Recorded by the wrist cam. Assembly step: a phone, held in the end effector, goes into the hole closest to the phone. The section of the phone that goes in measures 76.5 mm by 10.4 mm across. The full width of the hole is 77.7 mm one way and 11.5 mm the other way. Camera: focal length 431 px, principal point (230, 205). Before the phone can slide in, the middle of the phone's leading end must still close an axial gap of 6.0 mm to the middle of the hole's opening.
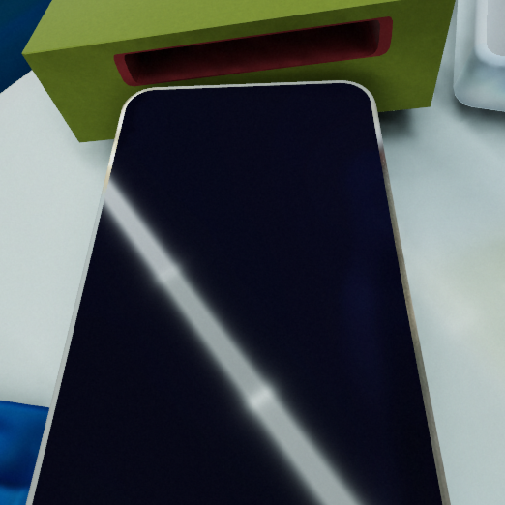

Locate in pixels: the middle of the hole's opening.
(247, 54)

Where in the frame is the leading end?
(246, 93)

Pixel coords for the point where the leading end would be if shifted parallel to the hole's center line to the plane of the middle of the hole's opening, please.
(246, 81)

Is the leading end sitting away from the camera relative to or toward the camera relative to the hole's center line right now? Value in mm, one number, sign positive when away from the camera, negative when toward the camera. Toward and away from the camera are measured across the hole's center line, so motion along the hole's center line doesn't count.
+10

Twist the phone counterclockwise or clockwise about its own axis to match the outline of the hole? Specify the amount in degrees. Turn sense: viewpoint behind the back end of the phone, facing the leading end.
counterclockwise, 6 deg

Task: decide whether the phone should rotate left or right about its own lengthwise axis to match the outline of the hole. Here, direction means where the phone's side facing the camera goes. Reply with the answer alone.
left

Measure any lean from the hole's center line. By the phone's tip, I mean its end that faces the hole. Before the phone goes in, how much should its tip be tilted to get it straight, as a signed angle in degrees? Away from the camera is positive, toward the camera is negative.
+5°

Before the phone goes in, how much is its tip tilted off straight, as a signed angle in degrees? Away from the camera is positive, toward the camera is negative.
-5°

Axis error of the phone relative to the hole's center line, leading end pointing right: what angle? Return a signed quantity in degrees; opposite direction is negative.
0
